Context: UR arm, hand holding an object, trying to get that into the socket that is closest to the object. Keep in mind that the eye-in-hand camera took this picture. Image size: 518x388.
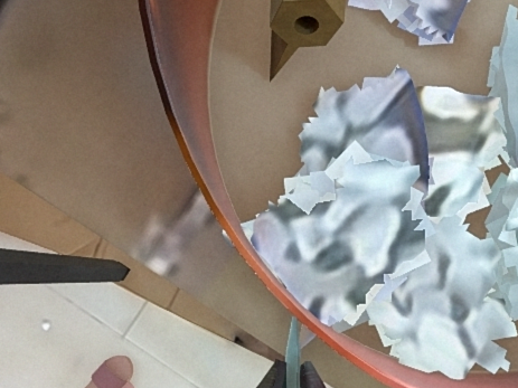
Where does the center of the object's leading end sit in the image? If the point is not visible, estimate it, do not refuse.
[294, 316]
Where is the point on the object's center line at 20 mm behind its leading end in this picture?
[292, 360]
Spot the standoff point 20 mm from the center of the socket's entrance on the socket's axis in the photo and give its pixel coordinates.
[303, 81]
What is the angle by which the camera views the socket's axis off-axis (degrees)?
55.0
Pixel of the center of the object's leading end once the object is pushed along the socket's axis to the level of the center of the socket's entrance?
[306, 30]
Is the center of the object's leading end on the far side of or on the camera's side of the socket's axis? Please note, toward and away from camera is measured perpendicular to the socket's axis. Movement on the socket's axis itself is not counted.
far side
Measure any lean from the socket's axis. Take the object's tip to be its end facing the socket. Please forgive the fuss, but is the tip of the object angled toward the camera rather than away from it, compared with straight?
Yes
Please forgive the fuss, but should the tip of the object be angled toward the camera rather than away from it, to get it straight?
No
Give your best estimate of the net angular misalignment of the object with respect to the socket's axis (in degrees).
14.7
